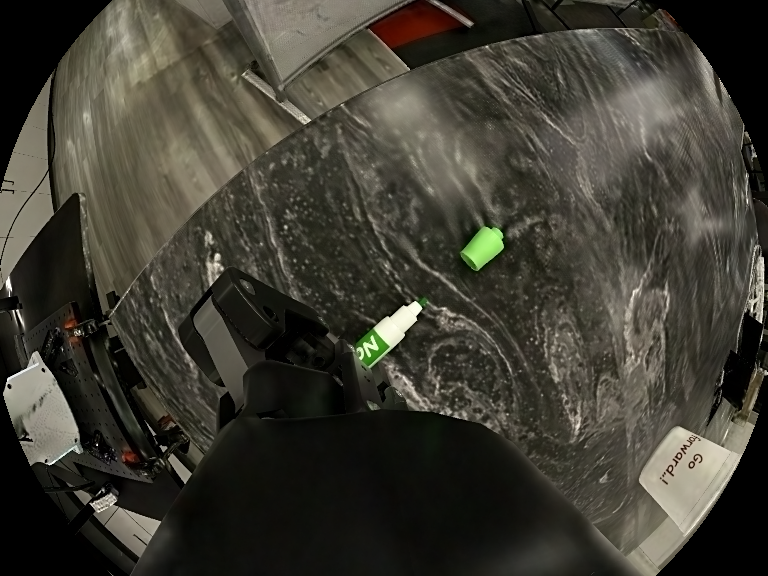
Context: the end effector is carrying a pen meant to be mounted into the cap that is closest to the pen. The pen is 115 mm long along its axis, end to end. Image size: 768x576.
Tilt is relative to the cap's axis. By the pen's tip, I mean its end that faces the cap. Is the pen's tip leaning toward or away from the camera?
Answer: It's leaning away from the camera.
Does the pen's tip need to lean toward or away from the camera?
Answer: It needs to lean toward the camera.
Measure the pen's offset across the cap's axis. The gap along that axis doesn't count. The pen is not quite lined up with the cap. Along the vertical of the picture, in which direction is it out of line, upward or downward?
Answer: Upward
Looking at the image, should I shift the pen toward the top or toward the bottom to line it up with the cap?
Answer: Shift it toward the bottom of the image.
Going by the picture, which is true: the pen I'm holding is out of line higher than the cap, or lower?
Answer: higher
